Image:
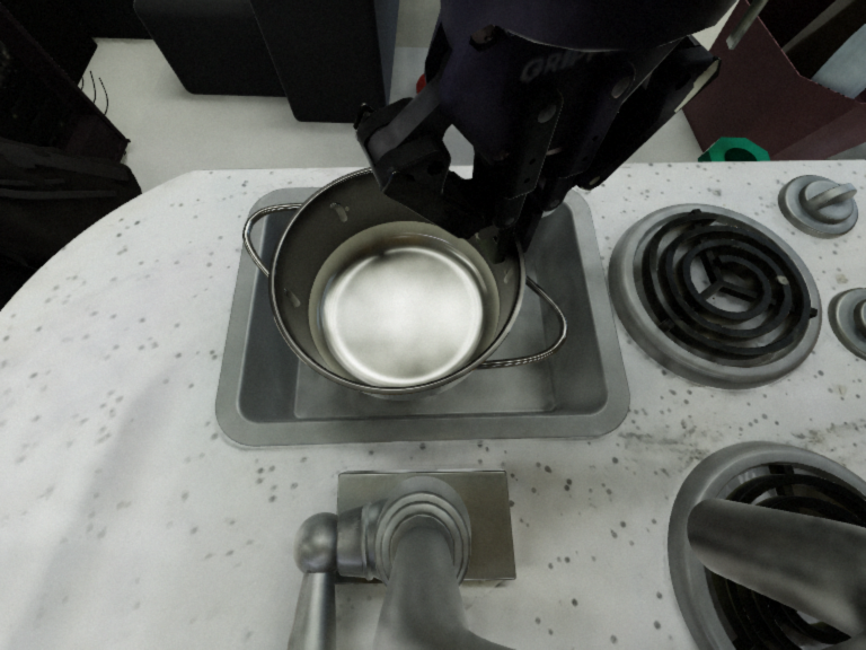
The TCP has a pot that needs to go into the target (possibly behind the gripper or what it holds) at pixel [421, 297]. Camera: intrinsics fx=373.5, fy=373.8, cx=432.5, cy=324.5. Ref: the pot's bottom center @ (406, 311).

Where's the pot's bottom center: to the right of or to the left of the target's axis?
Left

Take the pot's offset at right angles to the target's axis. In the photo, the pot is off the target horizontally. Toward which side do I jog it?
The right side

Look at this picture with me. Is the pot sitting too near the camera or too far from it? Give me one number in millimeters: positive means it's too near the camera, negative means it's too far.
+10.4 mm

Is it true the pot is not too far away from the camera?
Yes

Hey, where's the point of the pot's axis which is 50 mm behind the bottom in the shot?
(400, 276)

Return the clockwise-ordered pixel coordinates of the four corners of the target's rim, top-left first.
(267, 203), (569, 198), (610, 412), (233, 423)

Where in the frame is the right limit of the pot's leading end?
(484, 304)

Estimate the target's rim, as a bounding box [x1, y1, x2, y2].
[233, 198, 610, 423]

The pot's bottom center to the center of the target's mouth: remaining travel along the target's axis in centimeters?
0.30 cm

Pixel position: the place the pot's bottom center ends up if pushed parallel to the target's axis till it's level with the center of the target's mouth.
(406, 313)

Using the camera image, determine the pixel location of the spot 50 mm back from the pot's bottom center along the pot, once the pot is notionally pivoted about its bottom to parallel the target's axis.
(401, 275)
